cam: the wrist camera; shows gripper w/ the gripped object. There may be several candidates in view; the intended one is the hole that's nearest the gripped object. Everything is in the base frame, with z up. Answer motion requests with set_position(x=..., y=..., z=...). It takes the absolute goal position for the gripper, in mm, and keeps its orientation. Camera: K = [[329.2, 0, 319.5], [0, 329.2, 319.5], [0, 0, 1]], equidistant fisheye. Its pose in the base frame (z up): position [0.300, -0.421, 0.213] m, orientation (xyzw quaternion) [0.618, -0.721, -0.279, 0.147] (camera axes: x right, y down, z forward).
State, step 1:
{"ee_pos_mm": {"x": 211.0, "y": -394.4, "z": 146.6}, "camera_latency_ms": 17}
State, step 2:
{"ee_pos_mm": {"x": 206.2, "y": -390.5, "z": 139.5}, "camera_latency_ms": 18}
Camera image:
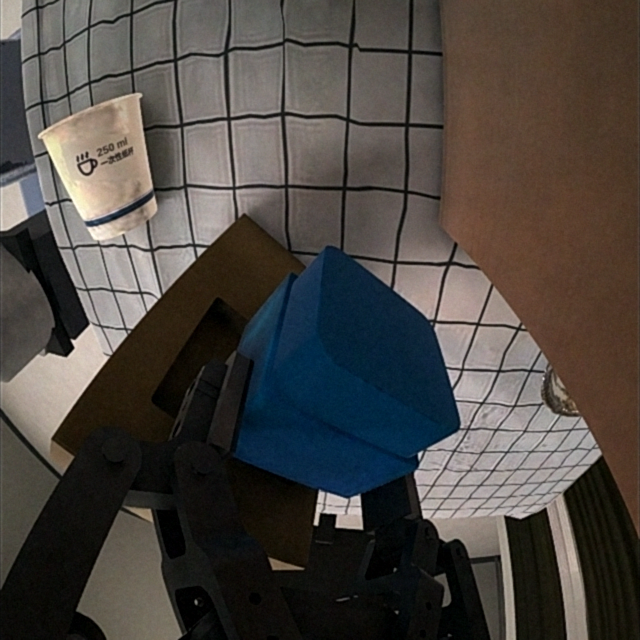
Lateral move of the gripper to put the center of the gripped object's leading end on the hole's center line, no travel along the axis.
set_position(x=220.6, y=-380.2, z=133.1)
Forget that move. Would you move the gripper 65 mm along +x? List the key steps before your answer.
Now at {"x": 206.2, "y": -390.5, "z": 139.5}
Move by {"x": 65.0, "y": 0.0, "z": 0.0}
x: 206.2 + 65.0 = 271.2
y: -390.5 + 0.0 = -390.5
z: 139.5 + 0.0 = 139.5
So: set_position(x=271.2, y=-390.5, z=139.5)
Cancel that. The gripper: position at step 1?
{"x": 211.0, "y": -394.4, "z": 146.6}
